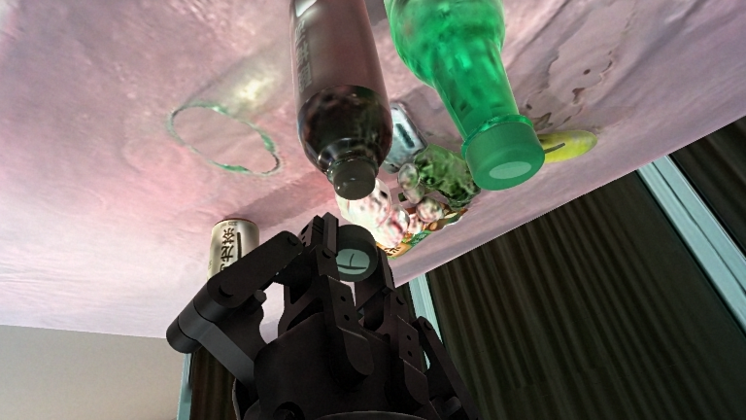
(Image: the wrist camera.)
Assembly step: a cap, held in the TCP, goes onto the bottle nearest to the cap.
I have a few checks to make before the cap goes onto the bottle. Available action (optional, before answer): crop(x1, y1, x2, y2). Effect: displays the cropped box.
crop(290, 140, 420, 270)
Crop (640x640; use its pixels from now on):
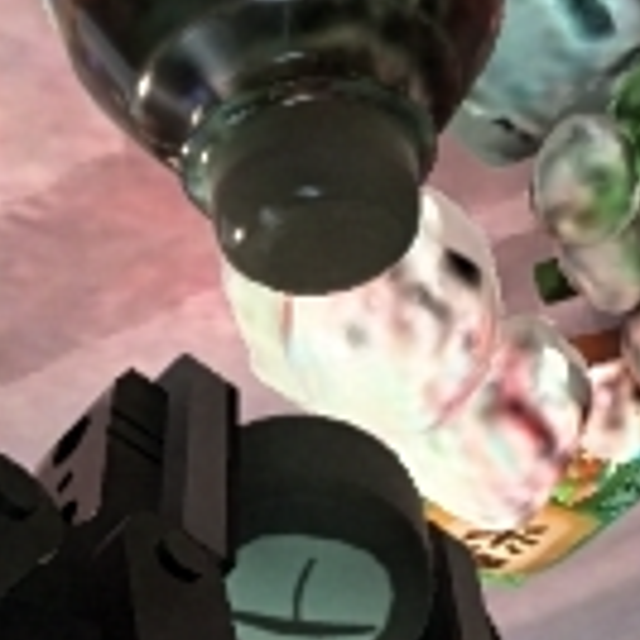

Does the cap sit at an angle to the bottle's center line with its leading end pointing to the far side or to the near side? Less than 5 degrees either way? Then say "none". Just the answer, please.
Far side

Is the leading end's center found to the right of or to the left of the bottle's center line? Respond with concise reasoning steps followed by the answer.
Leading end at (297, 516), bottle at (324, 254)
Gap along the axis ≈ 35.2 mm
Pushed straight on, it lands at (262, 268)
Its miss has a component of 63.9 px left
Scale that way ≈ 8.15 px/mm
Offset = 63.9 / 8.15 = 7.8 mm
=> Left
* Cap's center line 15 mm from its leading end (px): (301, 597)
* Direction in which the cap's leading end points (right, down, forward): [-0.08, -0.50, 0.86]
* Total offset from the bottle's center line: 7.9 mm
